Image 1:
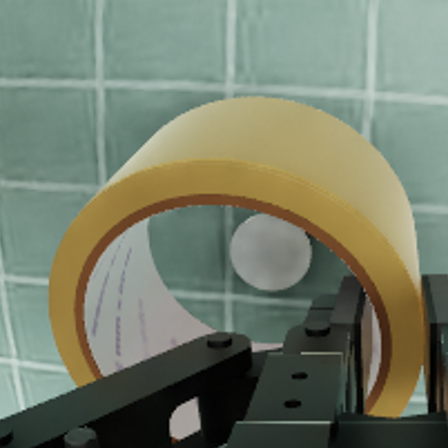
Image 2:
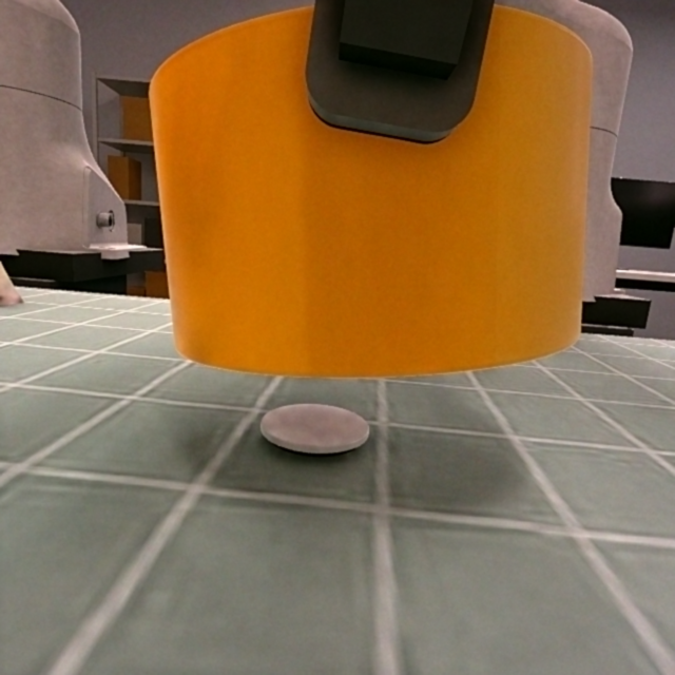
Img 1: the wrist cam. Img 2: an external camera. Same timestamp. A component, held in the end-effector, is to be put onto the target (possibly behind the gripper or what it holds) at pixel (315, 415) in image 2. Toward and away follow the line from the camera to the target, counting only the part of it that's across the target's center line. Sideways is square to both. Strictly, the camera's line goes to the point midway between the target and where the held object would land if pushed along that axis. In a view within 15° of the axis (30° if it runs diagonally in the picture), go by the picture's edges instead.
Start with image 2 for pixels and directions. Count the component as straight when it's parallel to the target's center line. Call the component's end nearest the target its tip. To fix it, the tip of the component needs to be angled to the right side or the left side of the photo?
It needs to be angled to the left side.
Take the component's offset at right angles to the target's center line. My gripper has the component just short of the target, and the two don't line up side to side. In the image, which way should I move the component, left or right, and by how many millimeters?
Left, 12.6 mm
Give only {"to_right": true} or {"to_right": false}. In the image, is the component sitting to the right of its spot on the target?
{"to_right": true}
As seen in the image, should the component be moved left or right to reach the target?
Left
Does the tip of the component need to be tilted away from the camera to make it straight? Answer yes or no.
yes
